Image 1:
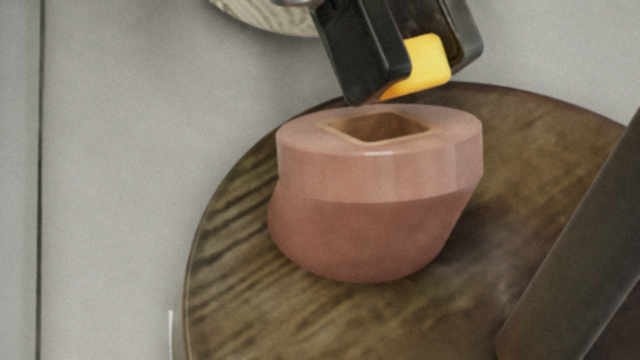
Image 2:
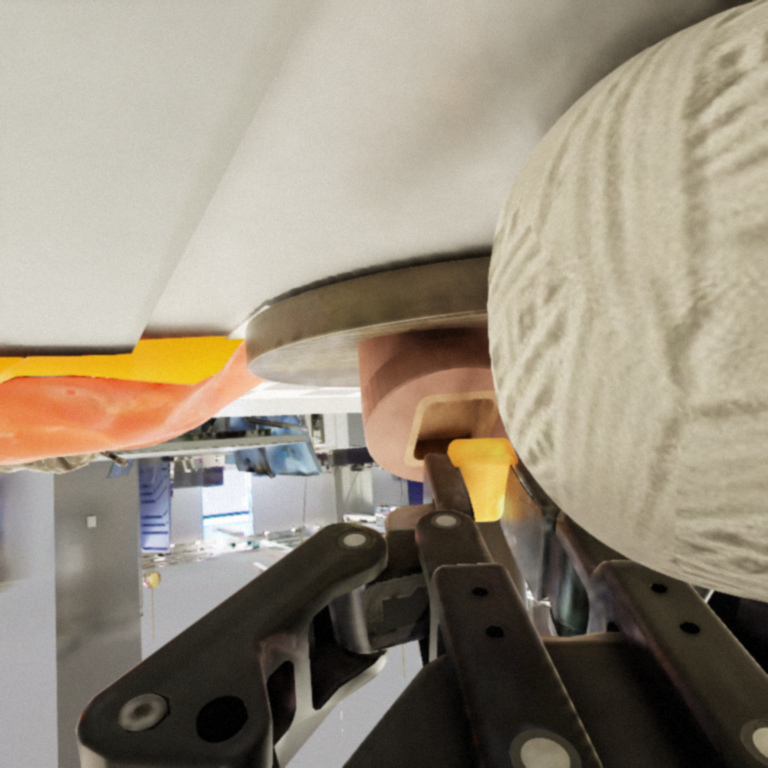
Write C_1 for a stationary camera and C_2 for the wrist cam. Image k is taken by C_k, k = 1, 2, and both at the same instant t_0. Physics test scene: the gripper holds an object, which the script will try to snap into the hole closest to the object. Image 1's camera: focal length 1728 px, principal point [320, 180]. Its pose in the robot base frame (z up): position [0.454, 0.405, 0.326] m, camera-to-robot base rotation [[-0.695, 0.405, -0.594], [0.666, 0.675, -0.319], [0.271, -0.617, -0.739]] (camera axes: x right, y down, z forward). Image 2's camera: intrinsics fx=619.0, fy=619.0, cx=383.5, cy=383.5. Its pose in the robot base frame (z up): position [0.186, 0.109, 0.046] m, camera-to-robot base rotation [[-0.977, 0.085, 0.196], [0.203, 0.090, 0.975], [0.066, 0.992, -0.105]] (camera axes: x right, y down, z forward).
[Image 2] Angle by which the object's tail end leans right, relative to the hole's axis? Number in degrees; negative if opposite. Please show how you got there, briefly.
Leading end at [473, 467]
10 mm back along its center line: [479, 490]
If it were straight, that would be at [481, 497]
The difference has a component of 0.3 px left
At about 3.89 px/mm, that's 0.3 / 3.89 = 0.1 mm
Its tail end leans asin(0.1 / 10) = 1° that way, so its leading end points right
Answer: -1
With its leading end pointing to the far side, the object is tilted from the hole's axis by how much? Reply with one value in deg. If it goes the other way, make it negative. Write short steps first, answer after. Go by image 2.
Leading end at [473, 467]
10 mm back along its center line: [479, 490]
If it were straight, that would be at [481, 497]
The difference has a component of 6.2 px to the near side
At about 2.18 px/mm, that's 6.2 / 2.18 = 2.8 mm
Its tail end leans asin(2.8 / 10) = 16° that way, so its leading end points to the far side
Answer: 16
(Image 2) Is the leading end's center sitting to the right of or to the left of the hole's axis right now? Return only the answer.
Right
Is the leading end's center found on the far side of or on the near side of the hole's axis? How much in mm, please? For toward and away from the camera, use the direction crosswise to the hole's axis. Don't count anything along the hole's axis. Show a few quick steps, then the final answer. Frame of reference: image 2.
Image 2: leading end at [473, 467], hole at [452, 430]
Image 1: leading end at [409, 93], hole at [378, 126]
Let g be the gap along the axis, d the offset away from image 2's camera, and s the offset to the right in image 2
s ≈ 2.8 mm
In image 2 it looks 10.9 mm out along the axis: 0.77 g + 0.64 d - 0.01 s = 10.9
In image 1 it looks 7.2 mm out along the axis: 0.97 g - 0.16 d + 0.17 s = 7.2
Solving: g = 8.1 mm, d = 7.3 mm
Answer: 7.3 mm to the far side
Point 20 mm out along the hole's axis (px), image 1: [374, 41]
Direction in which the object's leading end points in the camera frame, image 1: [0.26, 0.96, 0.07]
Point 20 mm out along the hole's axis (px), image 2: [468, 490]
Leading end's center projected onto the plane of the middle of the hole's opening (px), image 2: [466, 444]
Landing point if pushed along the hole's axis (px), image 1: [410, 128]
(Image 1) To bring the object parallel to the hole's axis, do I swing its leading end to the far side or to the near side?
Far side
